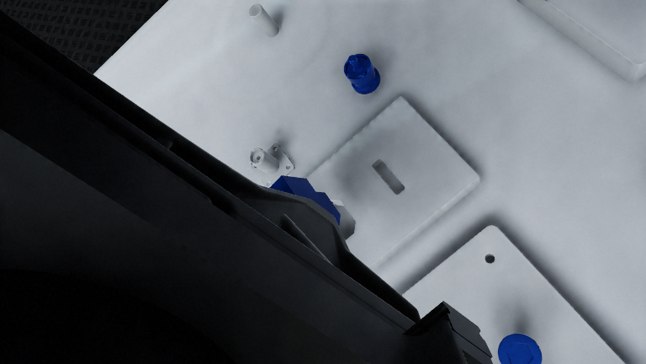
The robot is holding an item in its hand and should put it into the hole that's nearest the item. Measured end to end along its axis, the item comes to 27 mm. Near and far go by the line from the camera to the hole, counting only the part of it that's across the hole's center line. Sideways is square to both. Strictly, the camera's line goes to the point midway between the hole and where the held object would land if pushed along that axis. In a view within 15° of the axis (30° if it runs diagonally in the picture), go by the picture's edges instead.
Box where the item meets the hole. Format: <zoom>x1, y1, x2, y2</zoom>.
<zoom>280, 170, 380, 270</zoom>
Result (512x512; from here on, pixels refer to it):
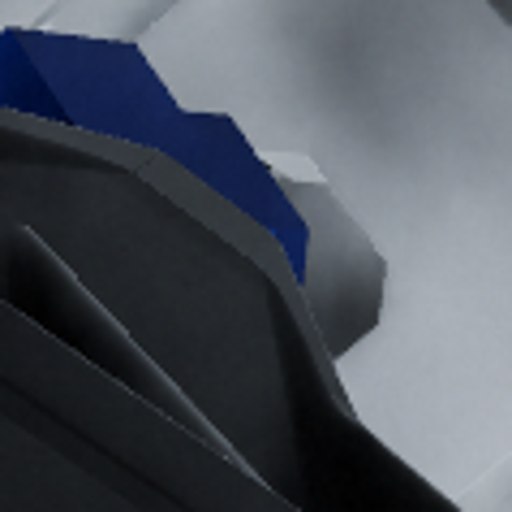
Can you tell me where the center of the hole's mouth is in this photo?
(298, 247)
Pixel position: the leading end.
(231, 206)
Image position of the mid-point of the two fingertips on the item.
(133, 273)
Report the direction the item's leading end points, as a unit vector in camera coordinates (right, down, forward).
[0.51, 0.06, 0.86]
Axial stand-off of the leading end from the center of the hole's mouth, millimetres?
15 mm
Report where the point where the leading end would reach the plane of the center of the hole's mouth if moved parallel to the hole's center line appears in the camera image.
(298, 245)
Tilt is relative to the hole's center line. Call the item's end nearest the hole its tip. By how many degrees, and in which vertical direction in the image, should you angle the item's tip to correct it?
14° down
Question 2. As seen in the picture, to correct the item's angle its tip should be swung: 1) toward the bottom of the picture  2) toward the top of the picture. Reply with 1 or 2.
1
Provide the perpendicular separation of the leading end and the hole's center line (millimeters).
0
